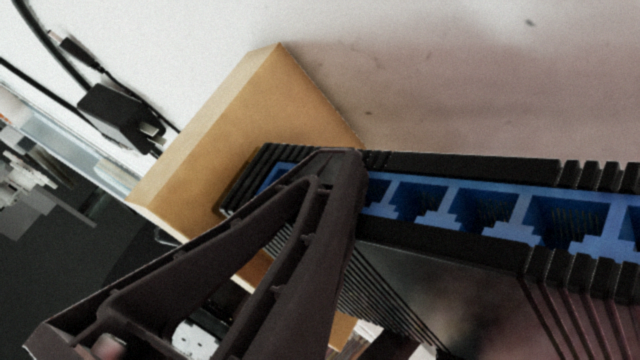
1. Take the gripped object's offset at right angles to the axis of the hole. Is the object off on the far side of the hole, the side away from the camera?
No
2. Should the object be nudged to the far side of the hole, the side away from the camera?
Yes
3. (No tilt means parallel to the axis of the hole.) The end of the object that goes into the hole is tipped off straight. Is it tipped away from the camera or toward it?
toward
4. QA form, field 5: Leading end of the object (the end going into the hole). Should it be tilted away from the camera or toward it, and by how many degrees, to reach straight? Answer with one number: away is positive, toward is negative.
6°
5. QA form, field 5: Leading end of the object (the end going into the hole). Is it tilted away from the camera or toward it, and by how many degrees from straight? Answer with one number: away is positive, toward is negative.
-6°
